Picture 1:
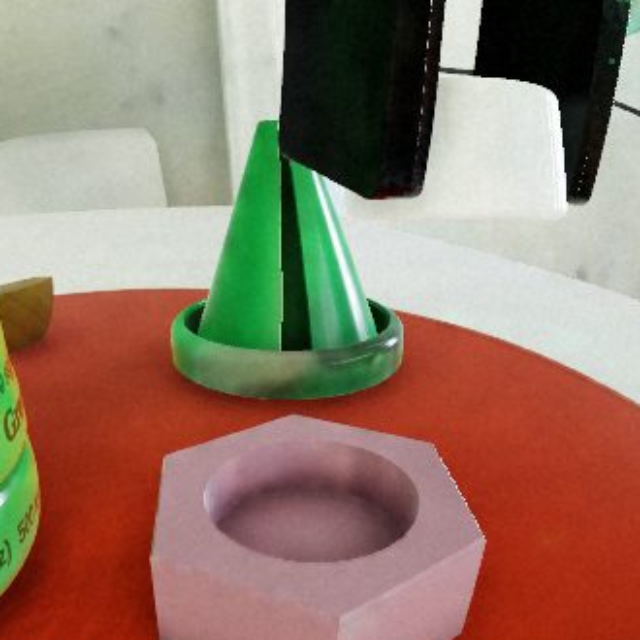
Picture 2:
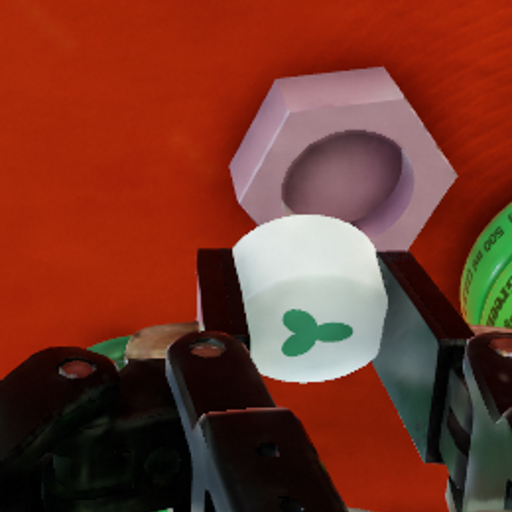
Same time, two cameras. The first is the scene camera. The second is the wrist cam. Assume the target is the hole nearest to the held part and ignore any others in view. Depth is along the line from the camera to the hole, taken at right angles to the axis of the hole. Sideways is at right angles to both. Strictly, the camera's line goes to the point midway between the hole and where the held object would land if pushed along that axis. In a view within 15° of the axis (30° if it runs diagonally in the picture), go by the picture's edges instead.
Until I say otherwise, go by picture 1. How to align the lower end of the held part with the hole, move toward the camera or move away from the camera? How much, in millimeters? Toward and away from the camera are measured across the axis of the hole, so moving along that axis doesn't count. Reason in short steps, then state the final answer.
Picture 1: leading end at [455, 217], hole at [312, 492]
Picture 2: leading end at [299, 270], hole at [347, 189]
Let g be the gap along the axis, d the offset away from picture 1's camera, and s the offset to the right in picture 1
s ≈ 18.1 mm
In picture 1 it looks 36.3 mm out along the axis: 0.83 g + 0.55 d - 0.06 s = 36.3
In picture 2 it looks -15.0 mm across the axis (right is positive): -0.91 d - 0.41 s = -15.0
Solving: g = 39.5 mm, d = 8.3 mm
Answer: 8.3 mm toward

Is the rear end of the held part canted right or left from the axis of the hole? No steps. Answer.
Left

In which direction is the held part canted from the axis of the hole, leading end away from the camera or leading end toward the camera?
Toward

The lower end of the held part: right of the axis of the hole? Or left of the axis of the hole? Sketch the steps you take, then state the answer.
Leading end at [455, 217], hole at [312, 492]
Gap along the axis ≈ 39.5 mm
Pushed straight in, it lands at [432, 474]
Its miss has a component of 117.8 px right
Scale that way ≈ 6.5 px/mm
Offset = 117.8 / 6.5 = 18.1 mm
Answer: Right
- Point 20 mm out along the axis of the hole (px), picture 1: [316, 366]
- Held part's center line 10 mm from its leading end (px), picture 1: [449, 142]
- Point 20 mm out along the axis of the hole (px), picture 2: [368, 235]
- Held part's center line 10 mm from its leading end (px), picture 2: [306, 307]
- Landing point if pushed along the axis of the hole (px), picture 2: [268, 173]
